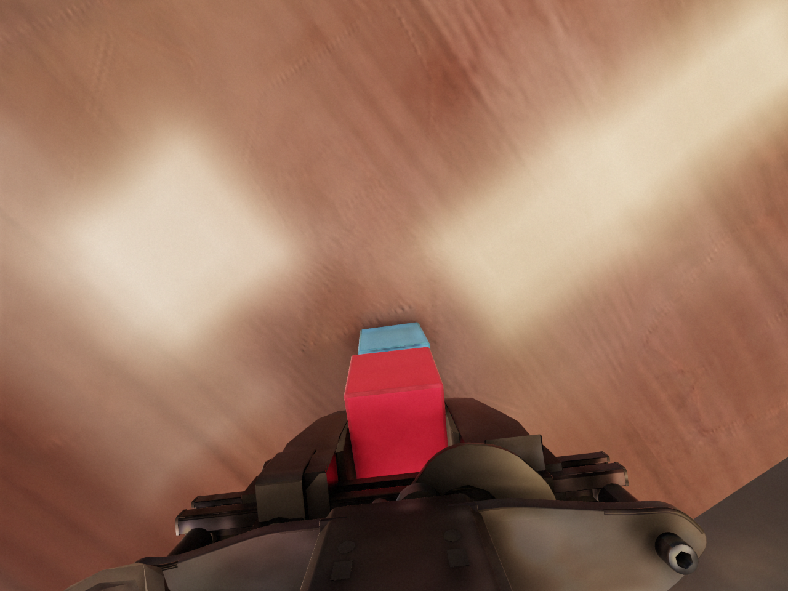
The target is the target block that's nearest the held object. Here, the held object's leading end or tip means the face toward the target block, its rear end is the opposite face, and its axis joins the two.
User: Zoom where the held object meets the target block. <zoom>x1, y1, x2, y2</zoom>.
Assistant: <zoom>260, 260, 510, 510</zoom>
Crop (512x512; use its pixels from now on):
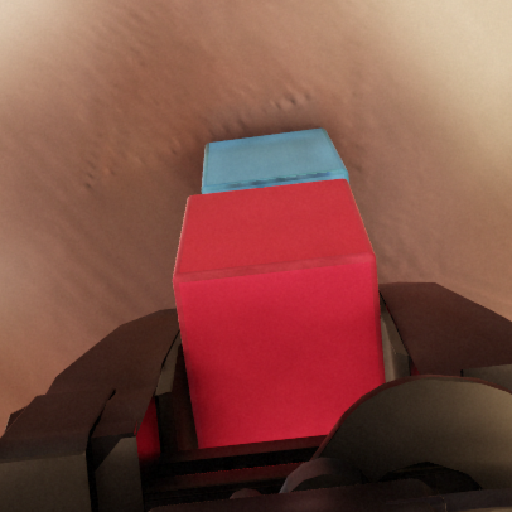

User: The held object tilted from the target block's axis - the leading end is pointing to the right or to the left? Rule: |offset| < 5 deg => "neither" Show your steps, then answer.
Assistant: Leading end at (285, 338)
20 mm back along its center line: (291, 411)
If it were straight, that would be at (295, 410)
The difference has a component of 4.5 px to the left
At about 6.33 px/mm, that's 4.5 / 6.33 = 0.7 mm
Its rear end leans asin(0.7 / 20) = 2° that way, so its leading end points to the right
Answer: neither

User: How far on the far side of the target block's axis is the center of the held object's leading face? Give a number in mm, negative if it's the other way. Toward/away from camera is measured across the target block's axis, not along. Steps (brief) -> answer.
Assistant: Leading end at (285, 338), target block at (293, 315)
Gap along the axis ≈ 13.4 mm
Pushed straight on, it lands at (280, 300)
Its miss has a component of 16.8 px nearer to the camera
Scale that way ≈ 4.46 px/mm
Offset = 16.8 / 4.46 = 3.8 mm
Answer: -3.8

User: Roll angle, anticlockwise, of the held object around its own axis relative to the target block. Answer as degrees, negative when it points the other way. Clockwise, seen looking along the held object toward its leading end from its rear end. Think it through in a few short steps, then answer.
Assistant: Across its leading end, its midline runs from (208, 347) to (362, 329)
Matched to the target block, that would run from (208, 348) to (361, 328)
So it's rolled about 1° clockwise
Answer: -1

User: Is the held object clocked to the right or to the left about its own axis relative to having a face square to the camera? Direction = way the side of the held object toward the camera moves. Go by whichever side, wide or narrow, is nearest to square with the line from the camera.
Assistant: Left

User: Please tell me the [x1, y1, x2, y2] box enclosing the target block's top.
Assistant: [198, 165, 378, 452]

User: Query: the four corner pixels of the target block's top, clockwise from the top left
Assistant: (198, 187), (349, 165), (378, 431), (241, 452)

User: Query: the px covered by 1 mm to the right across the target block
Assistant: 5.0

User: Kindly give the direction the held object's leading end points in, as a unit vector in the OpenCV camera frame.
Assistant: [-0.03, -0.24, 0.97]
